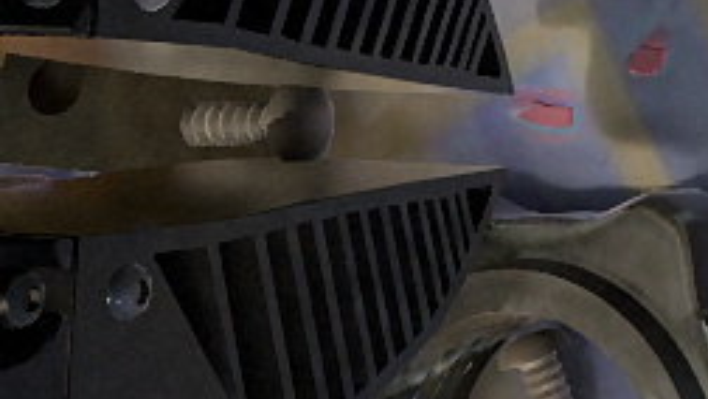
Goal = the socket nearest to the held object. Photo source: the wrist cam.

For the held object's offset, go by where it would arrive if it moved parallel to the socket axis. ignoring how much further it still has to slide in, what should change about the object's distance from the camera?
make it farther
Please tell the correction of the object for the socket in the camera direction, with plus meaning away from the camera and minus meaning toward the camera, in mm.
+0.9 mm
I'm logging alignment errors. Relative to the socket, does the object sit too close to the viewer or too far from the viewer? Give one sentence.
It sits too close to the viewer.
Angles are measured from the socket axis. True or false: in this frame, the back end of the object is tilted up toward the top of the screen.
True
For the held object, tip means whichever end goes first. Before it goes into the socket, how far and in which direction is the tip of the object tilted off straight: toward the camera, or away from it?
4° toward the camera
